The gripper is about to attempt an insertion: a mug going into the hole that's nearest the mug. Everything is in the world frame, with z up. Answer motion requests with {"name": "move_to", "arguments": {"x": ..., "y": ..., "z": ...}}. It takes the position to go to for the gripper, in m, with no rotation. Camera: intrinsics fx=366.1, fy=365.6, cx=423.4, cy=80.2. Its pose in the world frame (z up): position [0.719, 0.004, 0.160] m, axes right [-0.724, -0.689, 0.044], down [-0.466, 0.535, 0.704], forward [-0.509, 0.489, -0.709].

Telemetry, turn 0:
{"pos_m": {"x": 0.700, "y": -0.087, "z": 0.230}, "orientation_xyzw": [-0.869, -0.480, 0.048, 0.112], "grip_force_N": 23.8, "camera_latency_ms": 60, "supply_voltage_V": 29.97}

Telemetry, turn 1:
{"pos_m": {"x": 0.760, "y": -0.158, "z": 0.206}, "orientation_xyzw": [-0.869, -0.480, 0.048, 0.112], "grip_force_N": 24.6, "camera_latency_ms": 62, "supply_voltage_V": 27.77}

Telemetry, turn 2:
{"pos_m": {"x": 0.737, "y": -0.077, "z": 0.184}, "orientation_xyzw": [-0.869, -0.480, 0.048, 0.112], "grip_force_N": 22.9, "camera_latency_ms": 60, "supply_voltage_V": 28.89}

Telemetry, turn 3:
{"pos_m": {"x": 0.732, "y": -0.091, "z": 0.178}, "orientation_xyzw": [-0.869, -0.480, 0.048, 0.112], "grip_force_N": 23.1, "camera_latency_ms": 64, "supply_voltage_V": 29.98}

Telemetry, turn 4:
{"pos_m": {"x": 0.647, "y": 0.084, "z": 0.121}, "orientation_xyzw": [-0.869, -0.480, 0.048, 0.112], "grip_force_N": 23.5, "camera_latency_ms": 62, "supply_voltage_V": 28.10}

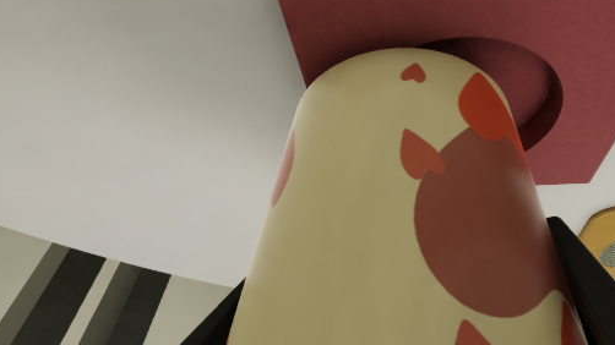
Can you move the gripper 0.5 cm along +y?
{"name": "move_to", "arguments": {"x": 0.647, "y": 0.089, "z": 0.121}}
